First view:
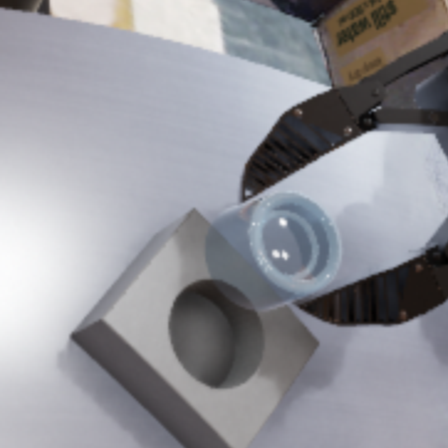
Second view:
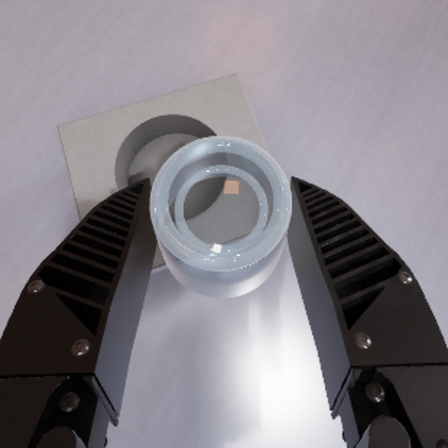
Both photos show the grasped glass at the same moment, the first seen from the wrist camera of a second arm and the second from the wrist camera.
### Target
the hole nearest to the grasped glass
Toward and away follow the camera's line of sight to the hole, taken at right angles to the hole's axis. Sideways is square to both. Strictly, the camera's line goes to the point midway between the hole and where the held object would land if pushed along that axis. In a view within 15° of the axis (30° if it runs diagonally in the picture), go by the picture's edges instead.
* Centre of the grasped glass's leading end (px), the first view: (254, 257)
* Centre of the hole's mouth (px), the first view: (218, 333)
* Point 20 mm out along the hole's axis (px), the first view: (241, 325)
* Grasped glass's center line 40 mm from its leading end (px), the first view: (295, 241)
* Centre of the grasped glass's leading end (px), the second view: (222, 233)
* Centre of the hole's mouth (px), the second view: (171, 166)
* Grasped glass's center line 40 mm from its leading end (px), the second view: (221, 199)
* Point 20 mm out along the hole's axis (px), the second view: (166, 153)
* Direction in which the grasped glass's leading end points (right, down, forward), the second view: [-0.02, 0.44, 0.90]
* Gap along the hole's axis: 11.7 mm
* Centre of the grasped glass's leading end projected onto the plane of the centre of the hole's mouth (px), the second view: (221, 235)
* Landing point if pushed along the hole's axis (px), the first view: (241, 263)
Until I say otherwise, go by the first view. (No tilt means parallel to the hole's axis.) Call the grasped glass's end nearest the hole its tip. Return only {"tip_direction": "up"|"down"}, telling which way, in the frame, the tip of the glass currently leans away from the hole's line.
{"tip_direction": "up"}
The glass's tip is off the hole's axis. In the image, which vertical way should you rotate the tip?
Down
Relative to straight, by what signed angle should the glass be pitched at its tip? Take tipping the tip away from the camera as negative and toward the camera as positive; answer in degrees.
+10°
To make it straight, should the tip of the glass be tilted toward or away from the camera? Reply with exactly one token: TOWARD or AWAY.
TOWARD
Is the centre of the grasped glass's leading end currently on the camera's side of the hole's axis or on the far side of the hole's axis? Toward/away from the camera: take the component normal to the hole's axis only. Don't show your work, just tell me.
Far side
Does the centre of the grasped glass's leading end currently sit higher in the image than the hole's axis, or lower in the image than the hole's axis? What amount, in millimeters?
Higher, 25.9 mm
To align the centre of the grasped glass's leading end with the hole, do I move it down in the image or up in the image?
Down
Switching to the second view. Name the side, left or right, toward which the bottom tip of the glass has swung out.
right
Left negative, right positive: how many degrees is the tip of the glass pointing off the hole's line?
2°
